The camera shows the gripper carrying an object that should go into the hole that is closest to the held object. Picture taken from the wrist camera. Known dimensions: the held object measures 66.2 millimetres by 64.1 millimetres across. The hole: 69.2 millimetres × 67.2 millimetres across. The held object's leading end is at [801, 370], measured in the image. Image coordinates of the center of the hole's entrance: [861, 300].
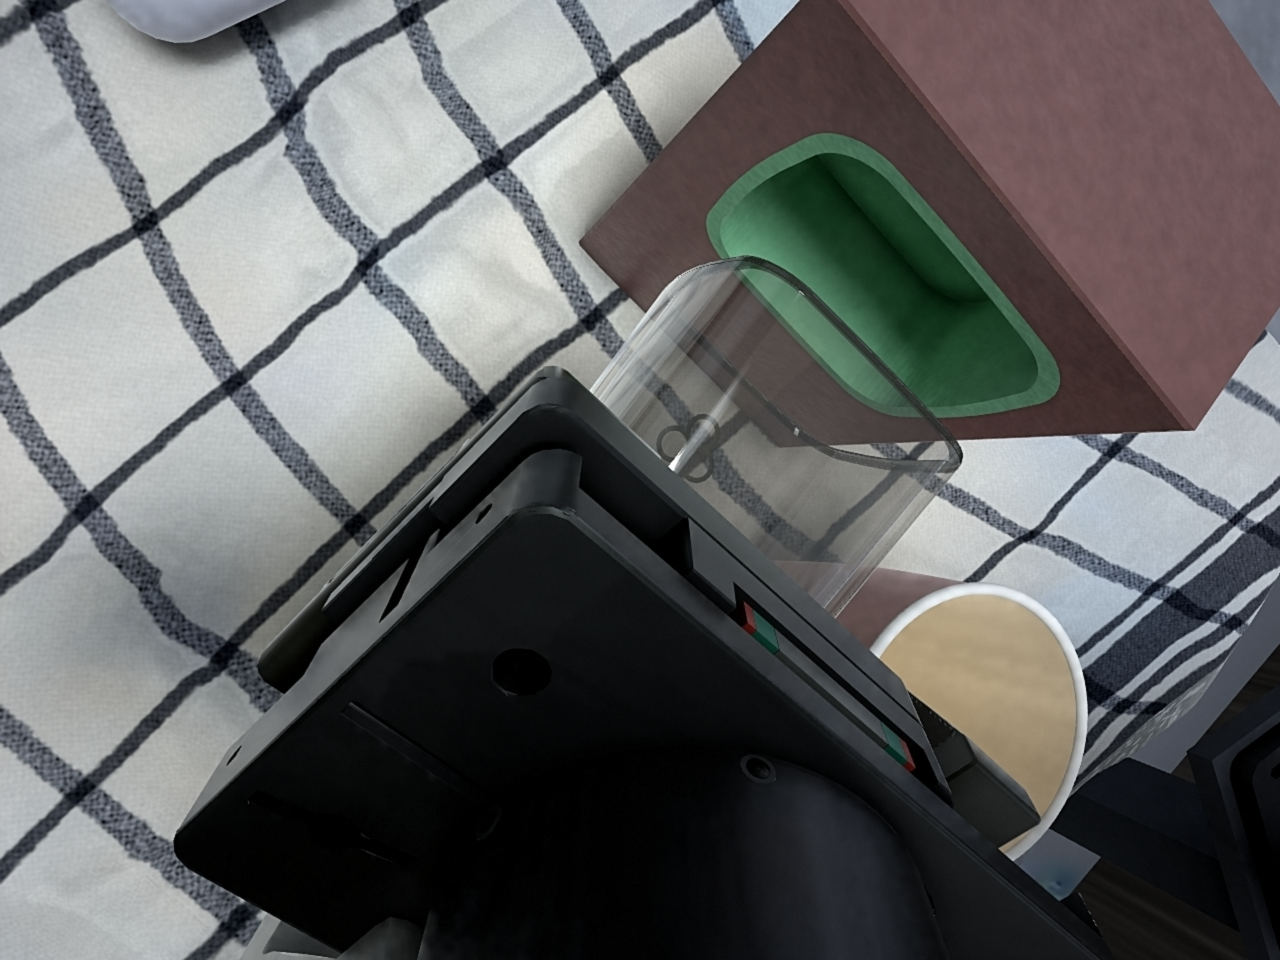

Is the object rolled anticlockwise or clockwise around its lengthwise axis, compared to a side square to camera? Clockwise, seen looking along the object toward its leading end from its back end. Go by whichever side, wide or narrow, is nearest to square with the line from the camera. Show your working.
Across its leading end, its midline runs from [694, 266] to [897, 464]
Square to the camera, that would run from [682, 281] to [923, 462]
So it's rolled about 21° clockwise
Final answer: Clockwise

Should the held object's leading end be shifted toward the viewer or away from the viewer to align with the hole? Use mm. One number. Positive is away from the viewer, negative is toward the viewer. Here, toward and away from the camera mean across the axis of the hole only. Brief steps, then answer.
Leading end at [801, 370], hole at [861, 300]
Gap along the axis ≈ 22.5 mm
Pushed straight in, it lands at [861, 298]
Its miss has a component of 1.2 px toward the viewer
Scale that way ≈ 2.34 px/mm
Offset = 1.2 / 2.34 = 0.5 mm
Final answer: 0.5

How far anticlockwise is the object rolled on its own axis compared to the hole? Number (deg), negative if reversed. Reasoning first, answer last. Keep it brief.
Across its leading end, its midline runs from [694, 266] to [897, 464]
Matched to the hole, that would run from [692, 267] to [900, 465]
So it's rolled about 2° clockwise
Final answer: -2

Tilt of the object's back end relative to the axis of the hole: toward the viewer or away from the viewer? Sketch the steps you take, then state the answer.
If it were straight, the object would be seen about 66° from end-on
It's seen about 70° from end-on
Its back end leans 70 - 66 = 4° away from the viewer, so its leading end points toward the viewer
Final answer: Away
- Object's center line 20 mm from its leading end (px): [746, 441]
